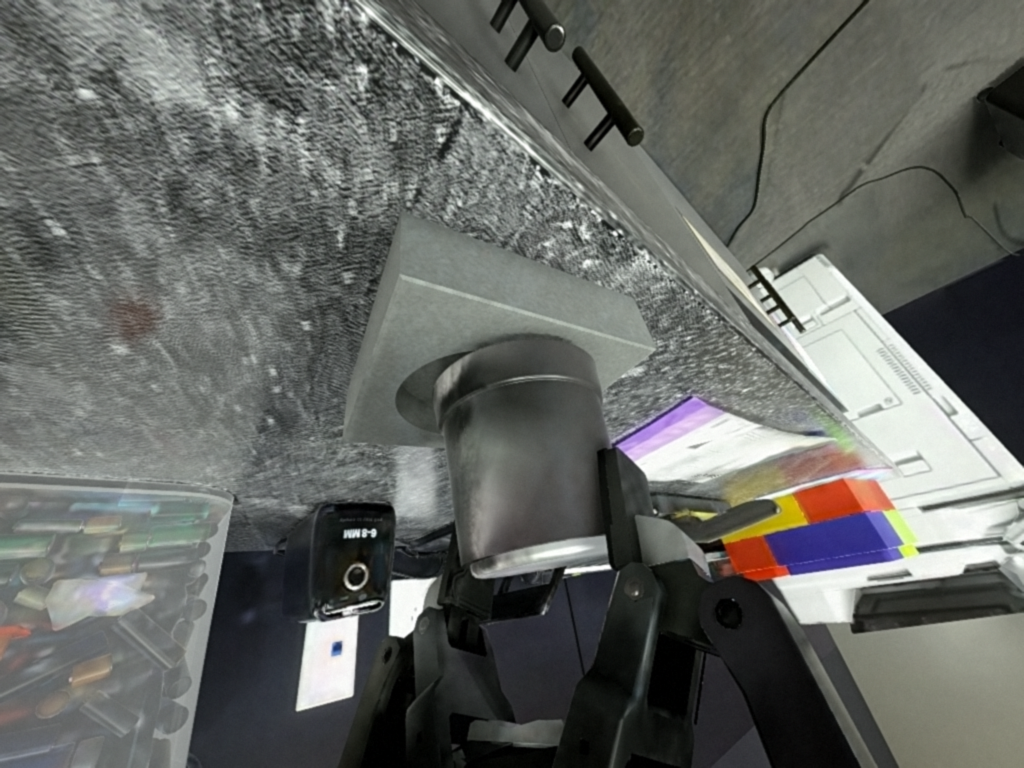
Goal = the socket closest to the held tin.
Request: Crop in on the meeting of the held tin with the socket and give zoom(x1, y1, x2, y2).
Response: zoom(360, 250, 770, 660)
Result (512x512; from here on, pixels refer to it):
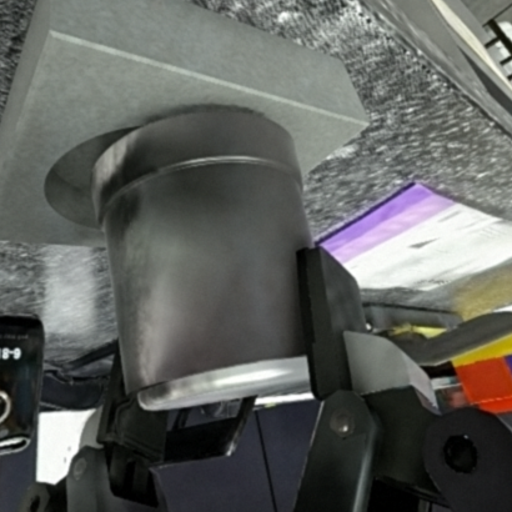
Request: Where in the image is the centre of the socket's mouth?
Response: [150, 188]
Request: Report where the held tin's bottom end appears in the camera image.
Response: [194, 174]
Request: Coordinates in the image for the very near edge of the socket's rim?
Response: [135, 126]
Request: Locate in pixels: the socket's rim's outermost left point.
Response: [47, 203]
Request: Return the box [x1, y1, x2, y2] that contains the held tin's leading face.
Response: [90, 108, 296, 219]
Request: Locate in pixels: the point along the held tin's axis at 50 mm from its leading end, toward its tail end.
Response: [220, 313]
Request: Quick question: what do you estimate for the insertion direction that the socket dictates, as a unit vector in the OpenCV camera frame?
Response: [-0.15, -0.84, 0.53]
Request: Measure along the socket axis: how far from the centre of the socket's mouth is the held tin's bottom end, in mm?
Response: 3.3 mm
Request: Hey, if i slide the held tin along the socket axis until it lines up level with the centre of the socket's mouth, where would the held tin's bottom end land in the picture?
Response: [192, 167]
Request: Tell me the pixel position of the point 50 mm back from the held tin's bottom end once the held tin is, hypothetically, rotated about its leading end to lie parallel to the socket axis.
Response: [219, 313]
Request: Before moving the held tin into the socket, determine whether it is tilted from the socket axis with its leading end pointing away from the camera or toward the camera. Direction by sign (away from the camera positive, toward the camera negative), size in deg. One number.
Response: -1.0
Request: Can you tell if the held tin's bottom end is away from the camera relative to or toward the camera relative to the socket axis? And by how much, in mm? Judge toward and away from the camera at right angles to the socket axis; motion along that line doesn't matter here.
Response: toward, 10.7 mm
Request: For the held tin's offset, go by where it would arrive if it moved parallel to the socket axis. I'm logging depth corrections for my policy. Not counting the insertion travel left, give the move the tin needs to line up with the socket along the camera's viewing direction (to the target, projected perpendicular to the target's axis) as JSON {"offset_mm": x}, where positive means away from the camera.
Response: {"offset_mm": 10.7}
